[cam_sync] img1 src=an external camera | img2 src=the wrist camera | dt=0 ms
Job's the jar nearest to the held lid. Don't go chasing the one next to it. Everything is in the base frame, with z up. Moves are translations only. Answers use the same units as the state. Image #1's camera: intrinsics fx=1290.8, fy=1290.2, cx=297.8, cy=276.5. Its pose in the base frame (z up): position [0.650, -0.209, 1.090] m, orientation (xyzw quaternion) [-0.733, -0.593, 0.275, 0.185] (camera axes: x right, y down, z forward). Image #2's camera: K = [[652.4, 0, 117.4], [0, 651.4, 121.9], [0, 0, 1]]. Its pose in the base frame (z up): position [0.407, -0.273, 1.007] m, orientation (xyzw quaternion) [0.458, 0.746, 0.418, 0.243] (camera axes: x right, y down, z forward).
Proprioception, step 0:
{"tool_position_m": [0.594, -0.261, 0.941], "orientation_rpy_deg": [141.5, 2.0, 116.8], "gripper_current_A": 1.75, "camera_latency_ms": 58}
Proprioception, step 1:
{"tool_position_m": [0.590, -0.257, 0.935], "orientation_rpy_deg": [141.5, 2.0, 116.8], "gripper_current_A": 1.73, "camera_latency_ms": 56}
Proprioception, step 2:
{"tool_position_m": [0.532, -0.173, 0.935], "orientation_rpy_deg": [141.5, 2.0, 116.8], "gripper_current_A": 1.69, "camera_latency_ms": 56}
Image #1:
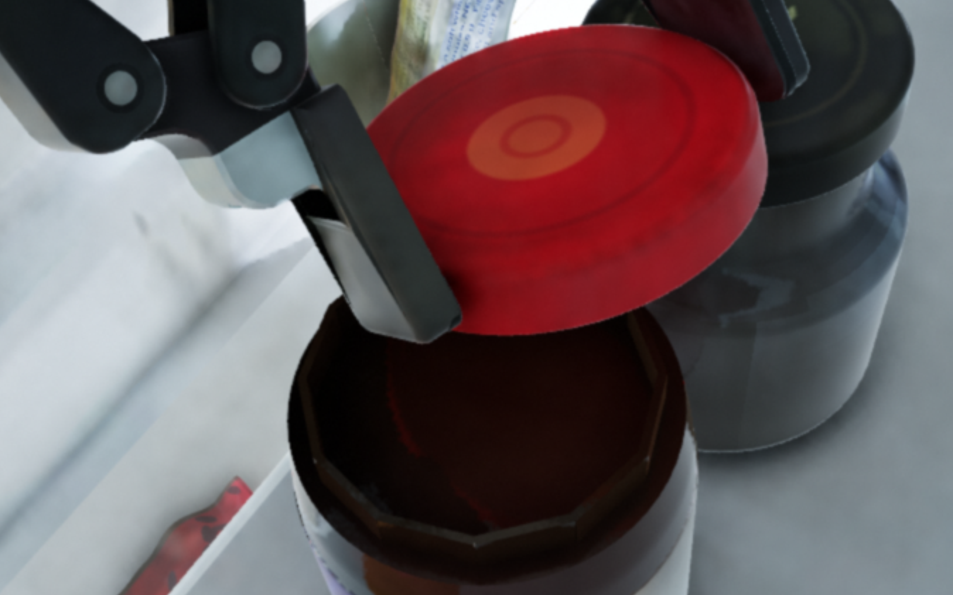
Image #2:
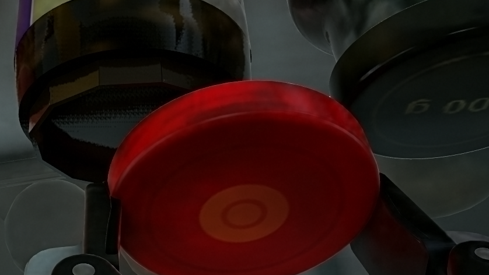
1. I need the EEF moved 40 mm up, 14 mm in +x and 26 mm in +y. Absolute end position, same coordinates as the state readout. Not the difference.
[0.546, -0.147, 0.975]
